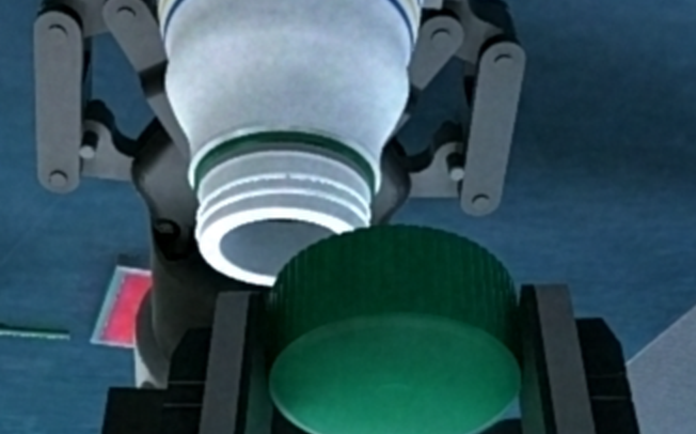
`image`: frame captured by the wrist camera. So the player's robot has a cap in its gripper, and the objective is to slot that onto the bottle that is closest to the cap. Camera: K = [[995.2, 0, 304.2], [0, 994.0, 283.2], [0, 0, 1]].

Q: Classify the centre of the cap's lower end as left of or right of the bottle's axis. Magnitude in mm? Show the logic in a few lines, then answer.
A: Leading end at (391, 306), bottle at (282, 249)
Gap along the axis ≈ 23.3 mm
Pushed straight on, it lands at (388, 189)
Its miss has a component of 105.1 px right
Scale that way ≈ 5.23 px/mm
Offset = 105.1 / 5.23 = 20.1 mm
Answer: right, 20.1 mm
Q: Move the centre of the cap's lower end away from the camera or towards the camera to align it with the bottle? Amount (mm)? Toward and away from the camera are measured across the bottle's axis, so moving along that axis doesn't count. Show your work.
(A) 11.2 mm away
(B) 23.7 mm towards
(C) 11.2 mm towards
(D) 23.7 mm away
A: Leading end at (391, 306), bottle at (282, 249)
Gap along the axis ≈ 23.3 mm
Pushed straight on, it lands at (388, 189)
Its miss has a component of 60.8 px towards the camera
Scale that way ≈ 2.57 px/mm
Offset = 60.8 / 2.57 = 23.7 mm
Answer: D
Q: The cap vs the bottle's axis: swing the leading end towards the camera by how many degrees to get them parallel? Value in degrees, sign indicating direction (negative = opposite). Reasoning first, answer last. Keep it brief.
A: If it were straight, the cap would be seen about 65° from end-on
It's seen about 52° from end-on
Its tail end leans 65 - 52 = 13° towards the camera, so its leading end points away from the camera
Answer: +13
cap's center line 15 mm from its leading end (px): (393, 380)
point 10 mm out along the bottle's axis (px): (281, 294)
